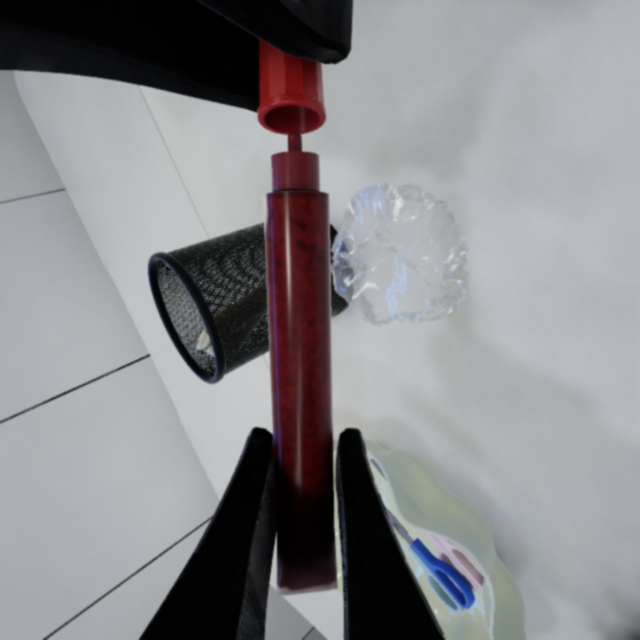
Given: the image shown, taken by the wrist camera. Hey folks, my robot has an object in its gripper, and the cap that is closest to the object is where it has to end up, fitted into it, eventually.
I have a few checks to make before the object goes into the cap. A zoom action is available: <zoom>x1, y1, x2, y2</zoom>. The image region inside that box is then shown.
<zoom>160, 60, 430, 330</zoom>
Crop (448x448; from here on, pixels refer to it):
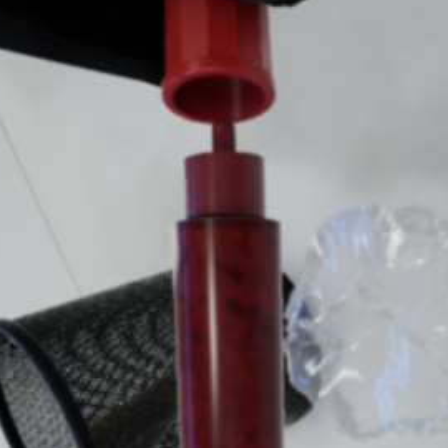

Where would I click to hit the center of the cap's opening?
x=219, y=99

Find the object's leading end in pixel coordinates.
x=223, y=117

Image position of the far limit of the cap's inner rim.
x=220, y=120

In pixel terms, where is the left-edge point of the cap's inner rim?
x=172, y=99

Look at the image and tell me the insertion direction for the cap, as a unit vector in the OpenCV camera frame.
[-0.04, -1.00, 0.01]

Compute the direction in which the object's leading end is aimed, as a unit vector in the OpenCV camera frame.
[-0.02, -0.99, -0.17]

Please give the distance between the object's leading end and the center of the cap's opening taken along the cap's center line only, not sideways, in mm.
2 mm

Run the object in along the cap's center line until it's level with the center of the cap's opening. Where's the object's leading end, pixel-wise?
x=222, y=99

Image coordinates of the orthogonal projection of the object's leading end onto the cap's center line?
x=219, y=117

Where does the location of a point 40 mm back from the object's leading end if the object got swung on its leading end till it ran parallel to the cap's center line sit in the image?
x=234, y=429

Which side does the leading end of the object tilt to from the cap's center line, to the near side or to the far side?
Near side

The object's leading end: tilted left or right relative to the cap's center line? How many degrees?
Right, 0.5°

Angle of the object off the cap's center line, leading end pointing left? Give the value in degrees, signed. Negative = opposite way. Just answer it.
-0.5

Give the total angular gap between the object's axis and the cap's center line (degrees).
10.2°
